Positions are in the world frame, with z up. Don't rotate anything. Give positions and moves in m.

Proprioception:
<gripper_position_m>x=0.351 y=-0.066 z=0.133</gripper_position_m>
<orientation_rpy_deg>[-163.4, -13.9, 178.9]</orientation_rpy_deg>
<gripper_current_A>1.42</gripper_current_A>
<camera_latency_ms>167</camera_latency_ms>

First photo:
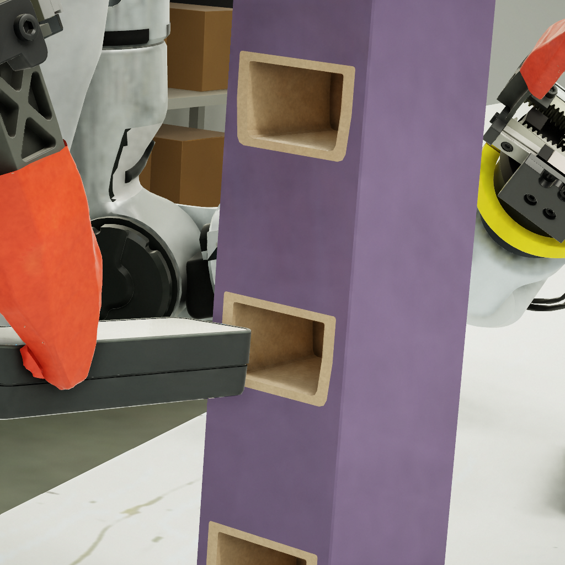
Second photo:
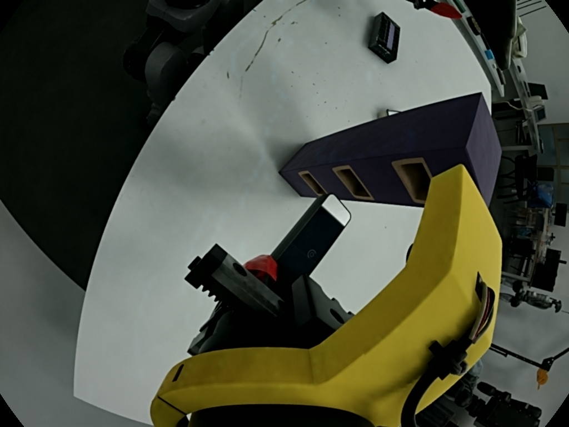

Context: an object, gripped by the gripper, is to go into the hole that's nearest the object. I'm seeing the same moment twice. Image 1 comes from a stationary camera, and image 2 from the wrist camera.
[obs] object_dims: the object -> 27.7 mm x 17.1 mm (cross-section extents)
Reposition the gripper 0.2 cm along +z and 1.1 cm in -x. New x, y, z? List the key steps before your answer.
Now at x=0.351 y=-0.066 z=0.133
Move by x=-0.011 y=0.000 z=0.002
x: 0.351 - 0.011 = 0.340
y: -0.066 + 0.000 = -0.066
z: 0.133 + 0.002 = 0.135
Answer: x=0.340 y=-0.066 z=0.135
